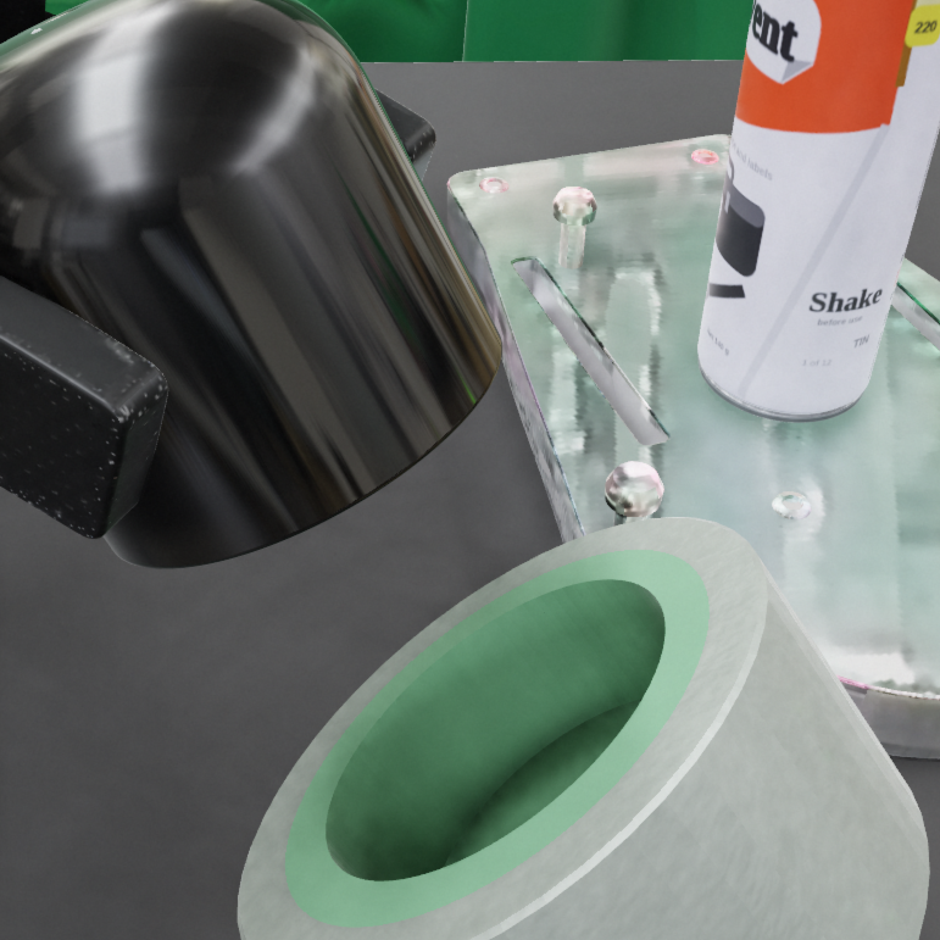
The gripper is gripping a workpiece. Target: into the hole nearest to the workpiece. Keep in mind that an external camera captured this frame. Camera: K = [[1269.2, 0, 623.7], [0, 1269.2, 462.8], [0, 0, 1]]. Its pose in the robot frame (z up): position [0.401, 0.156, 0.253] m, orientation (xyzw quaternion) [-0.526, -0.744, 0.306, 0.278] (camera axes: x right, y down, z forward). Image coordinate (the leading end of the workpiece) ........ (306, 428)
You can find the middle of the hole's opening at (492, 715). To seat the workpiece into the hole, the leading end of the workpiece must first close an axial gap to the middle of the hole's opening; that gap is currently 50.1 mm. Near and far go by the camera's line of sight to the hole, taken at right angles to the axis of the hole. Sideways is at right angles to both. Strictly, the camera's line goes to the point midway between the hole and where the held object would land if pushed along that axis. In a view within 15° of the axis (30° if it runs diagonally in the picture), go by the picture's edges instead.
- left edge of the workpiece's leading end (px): (110, 544)
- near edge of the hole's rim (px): (555, 799)
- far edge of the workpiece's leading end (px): (264, 373)
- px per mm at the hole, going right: 7.2
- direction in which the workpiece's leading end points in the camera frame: [0.36, 0.79, 0.49]
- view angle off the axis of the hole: 64°
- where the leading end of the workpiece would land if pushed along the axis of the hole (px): (528, 712)
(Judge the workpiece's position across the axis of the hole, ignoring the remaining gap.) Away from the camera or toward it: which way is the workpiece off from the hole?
toward
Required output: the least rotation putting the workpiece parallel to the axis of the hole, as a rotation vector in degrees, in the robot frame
[12, -2, -1]
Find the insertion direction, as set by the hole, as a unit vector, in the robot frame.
[0.06, 0.64, -0.76]
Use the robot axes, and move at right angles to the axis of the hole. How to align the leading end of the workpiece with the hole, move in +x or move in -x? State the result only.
-x
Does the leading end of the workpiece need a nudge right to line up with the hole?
no
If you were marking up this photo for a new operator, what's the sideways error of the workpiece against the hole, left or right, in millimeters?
Right, 4 mm
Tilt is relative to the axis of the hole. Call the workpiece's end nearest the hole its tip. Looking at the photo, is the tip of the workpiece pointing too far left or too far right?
It's pointing too far left.
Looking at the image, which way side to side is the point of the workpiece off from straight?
Left
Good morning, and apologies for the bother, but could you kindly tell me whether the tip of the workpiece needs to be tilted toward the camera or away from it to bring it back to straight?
Toward
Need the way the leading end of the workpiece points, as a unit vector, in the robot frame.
[0.02, 0.47, -0.88]
